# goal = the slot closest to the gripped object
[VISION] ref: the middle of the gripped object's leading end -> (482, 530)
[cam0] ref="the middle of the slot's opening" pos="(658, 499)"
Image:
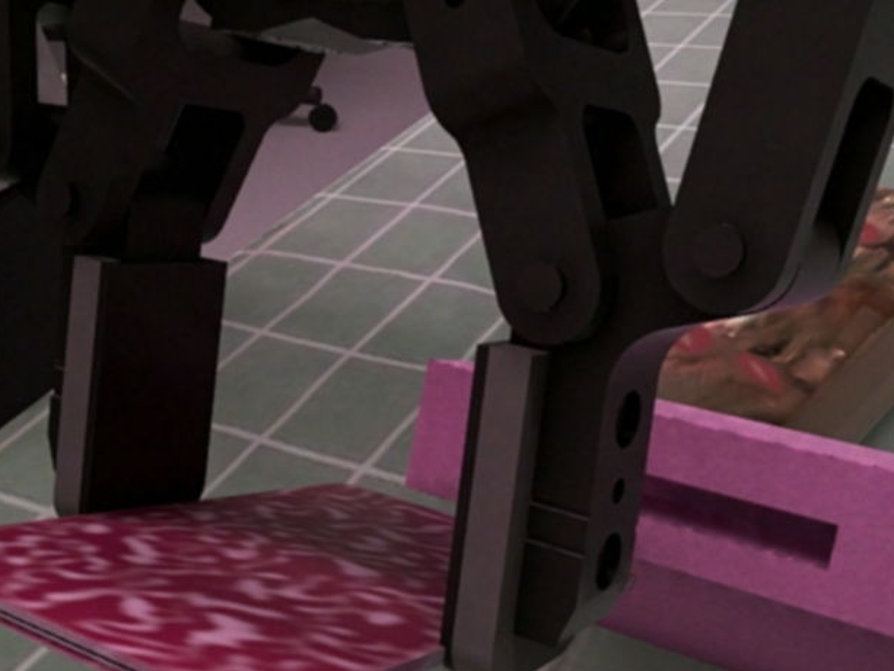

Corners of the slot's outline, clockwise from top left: (510, 437), (838, 524), (829, 571), (503, 477)
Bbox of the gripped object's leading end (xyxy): [344, 487, 641, 578]
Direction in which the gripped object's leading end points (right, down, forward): [0.50, 0.07, 0.86]
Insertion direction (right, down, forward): [0.51, 0.09, 0.86]
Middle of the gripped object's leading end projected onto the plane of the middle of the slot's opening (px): (571, 514)
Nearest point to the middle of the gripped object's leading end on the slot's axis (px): (577, 513)
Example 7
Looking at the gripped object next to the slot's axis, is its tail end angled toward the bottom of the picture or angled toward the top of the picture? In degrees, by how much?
1.1° down
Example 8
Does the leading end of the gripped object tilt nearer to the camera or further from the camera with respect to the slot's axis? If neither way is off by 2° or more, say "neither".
neither
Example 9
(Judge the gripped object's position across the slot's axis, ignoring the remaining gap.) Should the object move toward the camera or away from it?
toward
